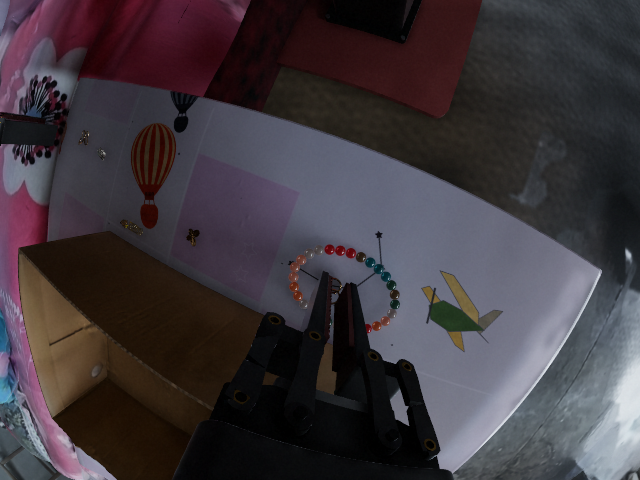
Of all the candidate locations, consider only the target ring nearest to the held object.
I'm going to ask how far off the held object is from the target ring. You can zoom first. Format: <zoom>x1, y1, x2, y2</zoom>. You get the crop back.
<zoom>290, 240, 390, 340</zoom>
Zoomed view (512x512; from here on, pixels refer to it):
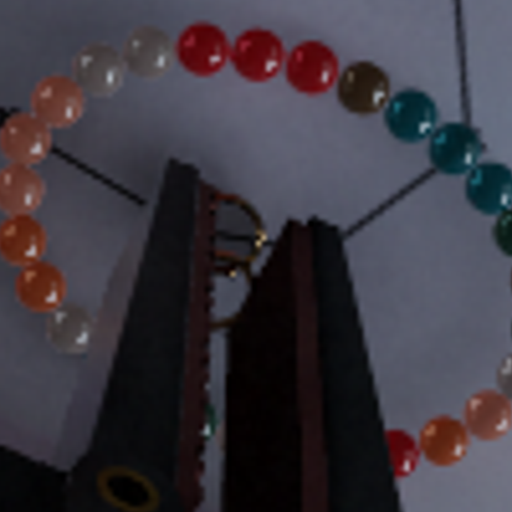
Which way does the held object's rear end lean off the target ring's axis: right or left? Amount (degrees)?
Hard to tell from this view: somewhere between 19° left and 23° right. A closer look or another angle would help.
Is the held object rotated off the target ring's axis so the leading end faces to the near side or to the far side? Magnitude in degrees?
Unclear from this view: somewhere between 28° to the near side and 15° to the far side. I'd look again from closer, or from another side.
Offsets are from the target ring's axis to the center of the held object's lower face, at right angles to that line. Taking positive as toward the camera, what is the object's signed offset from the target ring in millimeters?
-3.3 mm
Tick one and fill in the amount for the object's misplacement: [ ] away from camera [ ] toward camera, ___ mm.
Away from camera, 3.3 mm
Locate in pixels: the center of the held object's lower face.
(209, 286)
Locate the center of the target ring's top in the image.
(221, 238)
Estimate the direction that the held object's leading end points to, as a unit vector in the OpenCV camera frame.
[0.04, -0.29, 0.96]
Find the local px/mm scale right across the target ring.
6.8
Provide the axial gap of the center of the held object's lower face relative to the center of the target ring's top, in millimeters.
11.3 mm
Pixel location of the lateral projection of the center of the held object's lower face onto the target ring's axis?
(211, 263)
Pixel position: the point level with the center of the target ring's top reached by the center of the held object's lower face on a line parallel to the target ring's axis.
(219, 260)
